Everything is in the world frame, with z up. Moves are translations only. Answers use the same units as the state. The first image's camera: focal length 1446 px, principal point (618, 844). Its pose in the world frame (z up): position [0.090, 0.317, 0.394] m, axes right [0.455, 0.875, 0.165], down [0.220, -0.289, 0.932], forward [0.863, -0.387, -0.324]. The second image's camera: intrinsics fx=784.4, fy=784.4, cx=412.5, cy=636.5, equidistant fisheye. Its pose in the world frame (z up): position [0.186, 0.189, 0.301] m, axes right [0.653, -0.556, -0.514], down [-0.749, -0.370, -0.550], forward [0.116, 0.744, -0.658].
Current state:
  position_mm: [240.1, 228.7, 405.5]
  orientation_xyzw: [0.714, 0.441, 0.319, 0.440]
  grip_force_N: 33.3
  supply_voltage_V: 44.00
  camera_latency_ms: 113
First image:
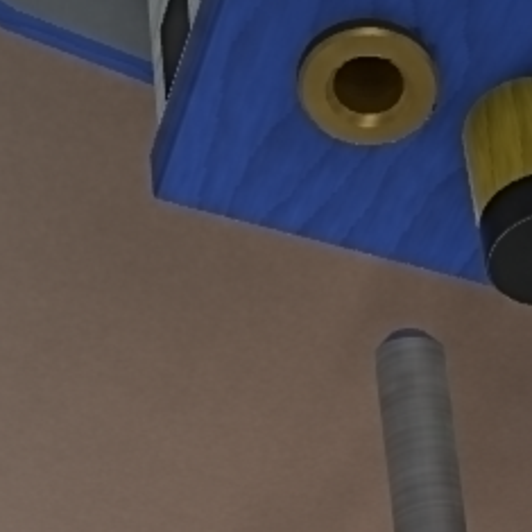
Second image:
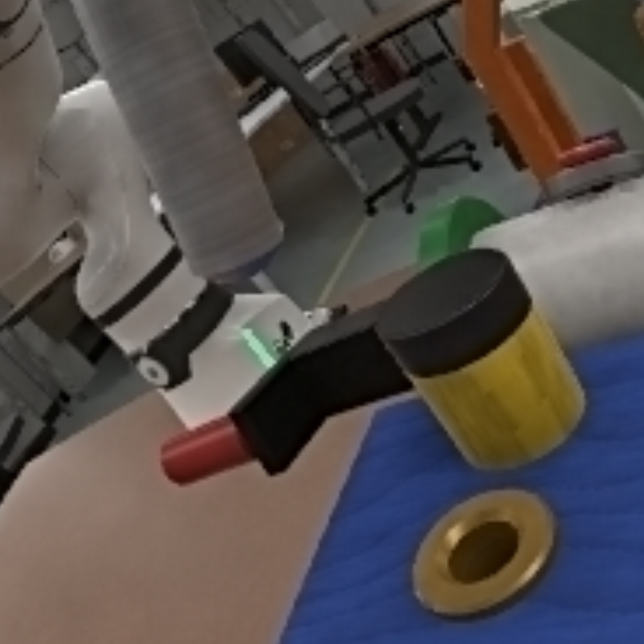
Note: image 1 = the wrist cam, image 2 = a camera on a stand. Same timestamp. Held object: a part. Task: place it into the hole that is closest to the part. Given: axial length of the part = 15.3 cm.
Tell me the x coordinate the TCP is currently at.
240.1
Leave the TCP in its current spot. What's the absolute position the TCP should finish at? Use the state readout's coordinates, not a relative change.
[240.1, 228.7, 405.5]
